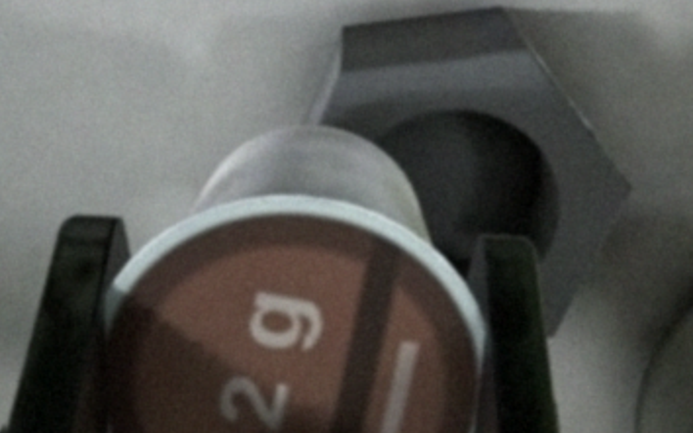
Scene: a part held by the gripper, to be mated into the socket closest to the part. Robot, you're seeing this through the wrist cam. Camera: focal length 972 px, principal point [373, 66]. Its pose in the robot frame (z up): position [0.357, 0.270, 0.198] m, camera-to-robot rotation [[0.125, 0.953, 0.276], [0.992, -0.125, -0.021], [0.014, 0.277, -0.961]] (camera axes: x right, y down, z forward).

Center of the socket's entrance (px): [451, 211]
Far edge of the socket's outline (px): [455, 308]
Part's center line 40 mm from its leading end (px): [293, 362]
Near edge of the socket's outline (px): [447, 109]
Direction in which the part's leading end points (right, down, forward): [-0.01, -0.25, 0.97]
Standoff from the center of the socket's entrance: 18.4 mm
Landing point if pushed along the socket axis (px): [315, 183]
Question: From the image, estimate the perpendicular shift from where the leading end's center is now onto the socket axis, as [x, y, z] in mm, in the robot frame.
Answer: [8.7, 24.0, 0.0]
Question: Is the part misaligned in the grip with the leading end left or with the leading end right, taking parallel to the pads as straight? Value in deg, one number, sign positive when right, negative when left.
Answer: 1
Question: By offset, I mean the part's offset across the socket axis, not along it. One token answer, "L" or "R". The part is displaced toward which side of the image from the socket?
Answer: L
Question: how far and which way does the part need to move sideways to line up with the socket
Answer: 24.5 mm right
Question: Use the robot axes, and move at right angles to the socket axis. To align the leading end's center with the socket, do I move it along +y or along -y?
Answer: +y
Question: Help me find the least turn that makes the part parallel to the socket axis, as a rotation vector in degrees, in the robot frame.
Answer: [0, 1, 0]
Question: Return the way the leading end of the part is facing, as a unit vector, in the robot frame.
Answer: [0.02, 0.00, -1.00]
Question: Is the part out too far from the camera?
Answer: No
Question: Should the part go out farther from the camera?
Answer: Yes
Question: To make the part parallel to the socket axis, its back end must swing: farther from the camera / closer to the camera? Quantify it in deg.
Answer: Farther, 1°
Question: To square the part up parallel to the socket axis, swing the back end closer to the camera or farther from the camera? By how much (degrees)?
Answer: Farther, 1°
